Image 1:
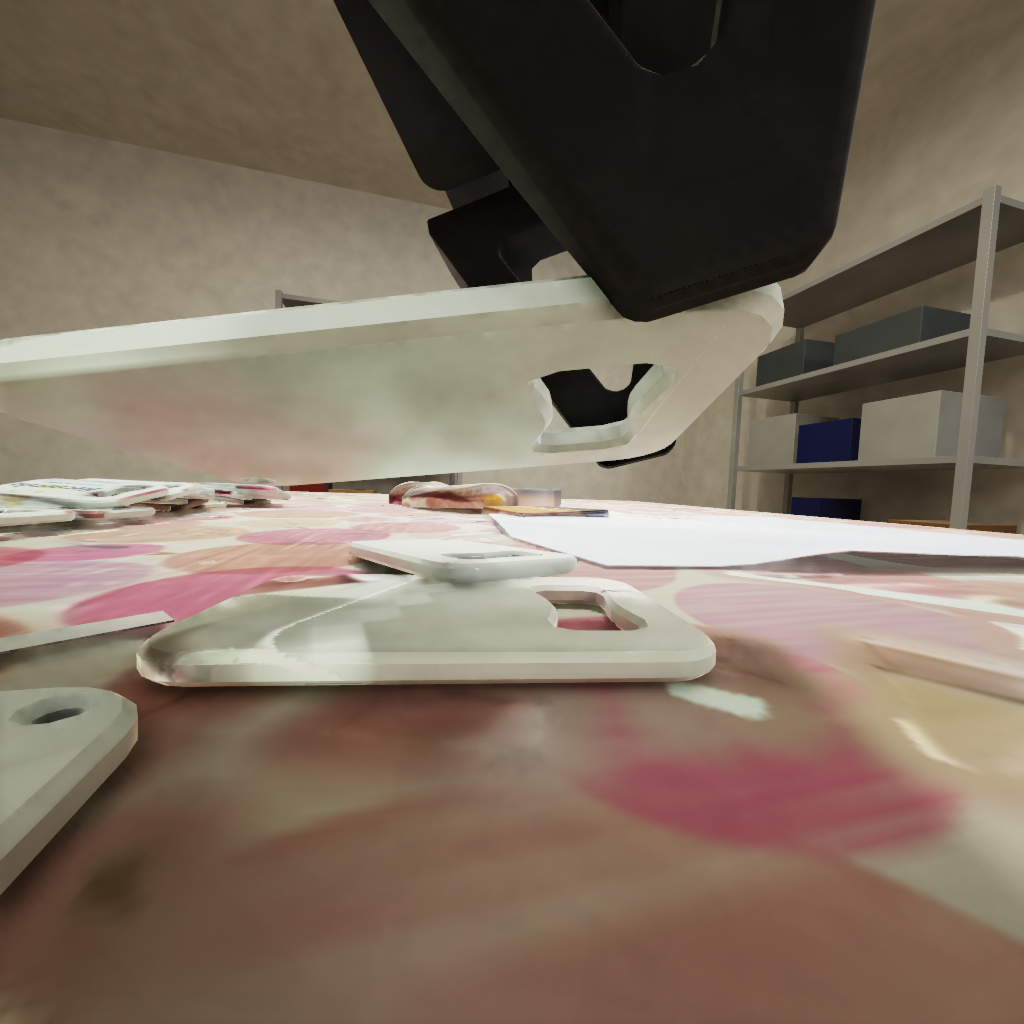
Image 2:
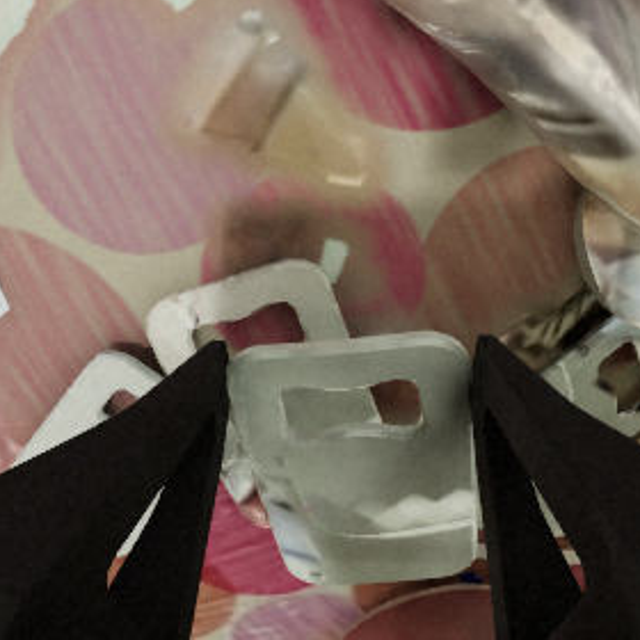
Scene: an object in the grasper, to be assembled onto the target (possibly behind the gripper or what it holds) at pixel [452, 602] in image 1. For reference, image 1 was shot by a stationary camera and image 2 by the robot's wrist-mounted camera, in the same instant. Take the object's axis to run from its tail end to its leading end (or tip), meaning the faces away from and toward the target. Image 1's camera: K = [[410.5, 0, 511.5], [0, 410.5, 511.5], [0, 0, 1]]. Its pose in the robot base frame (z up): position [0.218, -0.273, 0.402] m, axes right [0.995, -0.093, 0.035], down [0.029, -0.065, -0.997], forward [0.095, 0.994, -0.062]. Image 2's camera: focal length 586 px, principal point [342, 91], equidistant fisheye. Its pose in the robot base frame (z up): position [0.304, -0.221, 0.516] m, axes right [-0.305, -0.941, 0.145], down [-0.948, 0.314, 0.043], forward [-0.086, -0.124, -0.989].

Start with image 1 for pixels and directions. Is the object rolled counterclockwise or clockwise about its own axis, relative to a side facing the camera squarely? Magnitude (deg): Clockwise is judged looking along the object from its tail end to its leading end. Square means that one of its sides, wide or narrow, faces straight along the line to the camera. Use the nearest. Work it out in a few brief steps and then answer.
Across its leading end, its midline runs from [144, 457] to [713, 409]
Square to the camera, that would run from [61, 429] to [672, 438]
So it's rolled about 17° clockwise
Answer: 17° clockwise
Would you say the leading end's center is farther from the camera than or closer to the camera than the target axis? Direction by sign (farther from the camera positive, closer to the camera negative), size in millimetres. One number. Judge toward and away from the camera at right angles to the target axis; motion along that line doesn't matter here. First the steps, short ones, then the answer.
Image 1: leading end at [415, 434], target at [452, 602]
Image 2: leading end at [365, 479], target at [282, 416]
Let g be the gap along the axis, d the offset away from image 1's camera, and s the offset to the right in image 1
s ≈ -6.7 mm
In image 1 it looks 23.7 mm out along the axis: 0.96 g + 0.28 d + 0.01 s = 23.7
In image 2 it looks 17.3 mm across the axis (right is positive): -0.94 d - 0.35 s = 17.3
Solving: g = 29.4 mm, d = -15.9 mm
Answer: -15.9
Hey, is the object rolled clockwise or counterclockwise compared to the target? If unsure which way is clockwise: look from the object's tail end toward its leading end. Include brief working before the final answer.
Across its leading end, its midline runs from [144, 457] to [713, 409]
Matched to the target, that would run from [98, 443] to [690, 427]
So it's rolled about 10° clockwise
Answer: Clockwise
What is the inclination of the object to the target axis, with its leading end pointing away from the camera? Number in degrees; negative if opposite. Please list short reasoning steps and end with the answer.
If it were straight, the object would be seen about 96° from end-on
It's seen about 110° from end-on
Its tail end leans 110 - 96 = 14° farther from the camera, so its leading end points closer to the camera
Answer: -14
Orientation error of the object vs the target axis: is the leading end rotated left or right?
Right
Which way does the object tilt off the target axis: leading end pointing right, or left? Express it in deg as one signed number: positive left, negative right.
-3
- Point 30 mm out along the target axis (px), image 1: [456, 443]
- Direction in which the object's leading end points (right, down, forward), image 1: [0.06, 0.99, -0.15]
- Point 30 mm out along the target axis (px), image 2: [289, 486]
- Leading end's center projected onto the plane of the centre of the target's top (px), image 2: [346, 412]
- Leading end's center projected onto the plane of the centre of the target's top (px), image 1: [411, 633]
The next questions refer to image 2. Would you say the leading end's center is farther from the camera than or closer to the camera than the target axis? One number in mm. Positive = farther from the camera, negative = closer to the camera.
2.3
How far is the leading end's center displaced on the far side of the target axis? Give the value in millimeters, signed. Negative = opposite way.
2.3
